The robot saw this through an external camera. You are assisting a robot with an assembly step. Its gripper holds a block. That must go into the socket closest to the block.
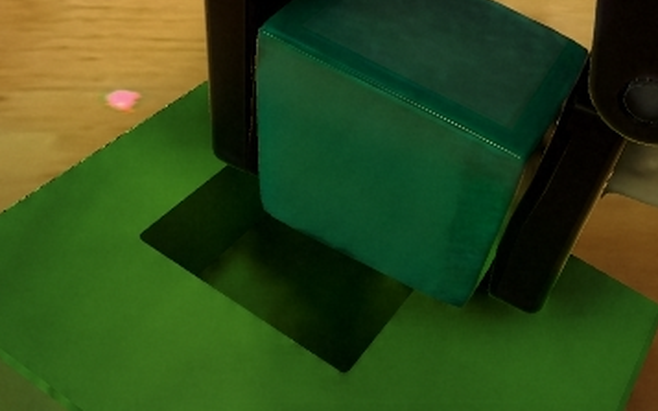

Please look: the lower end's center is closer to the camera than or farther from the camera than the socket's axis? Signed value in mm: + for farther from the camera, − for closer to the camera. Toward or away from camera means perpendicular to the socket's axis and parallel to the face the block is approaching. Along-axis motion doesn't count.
4.0

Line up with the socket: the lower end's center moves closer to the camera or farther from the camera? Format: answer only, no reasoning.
closer

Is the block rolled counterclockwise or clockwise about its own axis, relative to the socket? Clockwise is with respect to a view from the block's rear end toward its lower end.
counterclockwise

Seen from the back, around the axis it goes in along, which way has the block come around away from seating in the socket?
Counterclockwise

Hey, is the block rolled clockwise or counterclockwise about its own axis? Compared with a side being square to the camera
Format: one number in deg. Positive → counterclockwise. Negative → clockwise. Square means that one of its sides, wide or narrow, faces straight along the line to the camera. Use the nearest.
-19.7
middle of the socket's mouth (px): (309, 232)
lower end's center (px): (403, 200)
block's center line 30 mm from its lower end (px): (437, 56)
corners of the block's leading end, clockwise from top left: (355, 103), (532, 191), (462, 319), (253, 210)
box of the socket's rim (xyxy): [135, 122, 462, 376]
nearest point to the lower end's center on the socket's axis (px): (309, 221)
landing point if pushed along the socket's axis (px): (402, 210)
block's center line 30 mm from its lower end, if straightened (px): (426, 51)
